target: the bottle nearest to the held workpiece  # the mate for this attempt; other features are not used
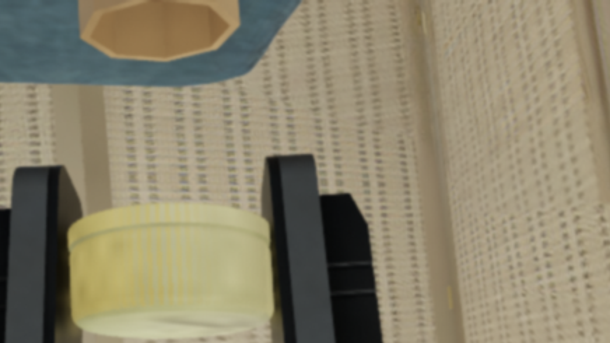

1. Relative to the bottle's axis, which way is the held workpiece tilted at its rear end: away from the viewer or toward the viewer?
Toward
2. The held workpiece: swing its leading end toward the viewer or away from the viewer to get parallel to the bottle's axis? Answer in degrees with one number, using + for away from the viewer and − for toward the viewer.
-5
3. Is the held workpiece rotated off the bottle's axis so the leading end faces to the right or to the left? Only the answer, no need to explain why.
Right
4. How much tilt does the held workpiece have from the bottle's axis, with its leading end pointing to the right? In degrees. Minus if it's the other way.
2
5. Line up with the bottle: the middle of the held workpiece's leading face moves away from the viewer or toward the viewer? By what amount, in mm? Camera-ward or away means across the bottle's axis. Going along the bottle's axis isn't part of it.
0.1 mm toward
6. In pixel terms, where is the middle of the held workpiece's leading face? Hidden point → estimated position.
(169, 232)
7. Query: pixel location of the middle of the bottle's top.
(159, 31)
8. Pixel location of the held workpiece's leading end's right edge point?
(270, 229)
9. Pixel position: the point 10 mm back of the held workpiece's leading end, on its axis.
(171, 297)
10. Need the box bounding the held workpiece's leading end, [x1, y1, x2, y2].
[68, 201, 270, 256]
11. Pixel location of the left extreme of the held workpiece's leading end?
(68, 234)
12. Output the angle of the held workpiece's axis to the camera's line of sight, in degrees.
75
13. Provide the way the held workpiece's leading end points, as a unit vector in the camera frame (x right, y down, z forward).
[-0.03, -0.97, 0.24]
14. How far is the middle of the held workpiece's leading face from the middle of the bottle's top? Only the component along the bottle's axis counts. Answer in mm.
31.9 mm
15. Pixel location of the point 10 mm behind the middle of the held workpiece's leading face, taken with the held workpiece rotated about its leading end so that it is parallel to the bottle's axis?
(173, 298)
